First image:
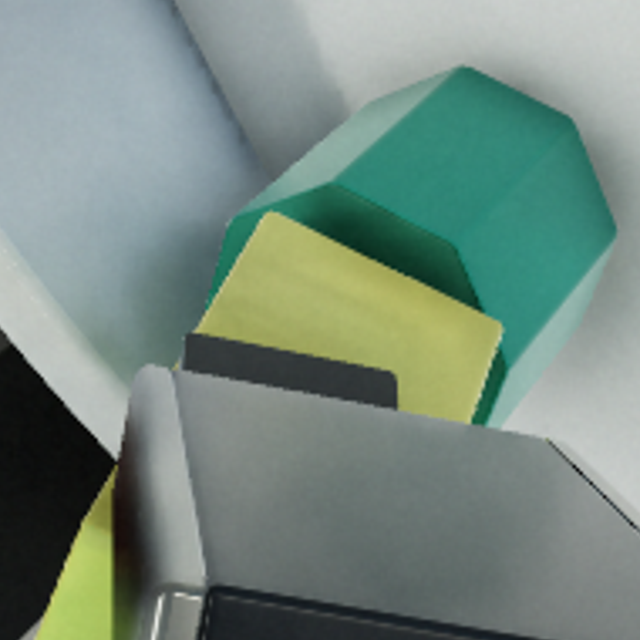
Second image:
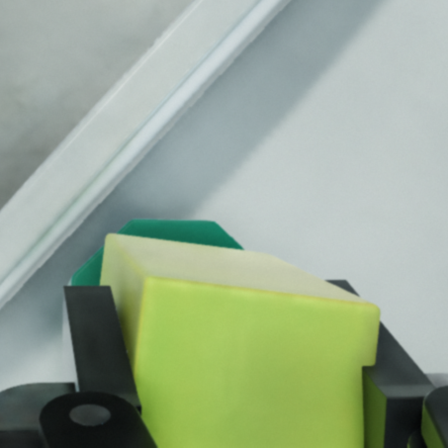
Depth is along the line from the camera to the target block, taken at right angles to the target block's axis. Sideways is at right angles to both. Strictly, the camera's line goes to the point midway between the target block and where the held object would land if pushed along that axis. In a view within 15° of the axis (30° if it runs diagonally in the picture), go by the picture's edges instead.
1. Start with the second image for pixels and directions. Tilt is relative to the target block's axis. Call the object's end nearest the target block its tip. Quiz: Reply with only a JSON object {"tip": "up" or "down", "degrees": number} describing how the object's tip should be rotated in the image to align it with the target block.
{"tip": "down", "degrees": 11}
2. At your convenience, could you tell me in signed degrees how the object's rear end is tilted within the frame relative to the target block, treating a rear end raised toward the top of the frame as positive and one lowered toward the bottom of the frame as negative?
-11°
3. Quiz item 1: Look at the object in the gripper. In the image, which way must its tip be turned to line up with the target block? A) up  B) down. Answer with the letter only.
B
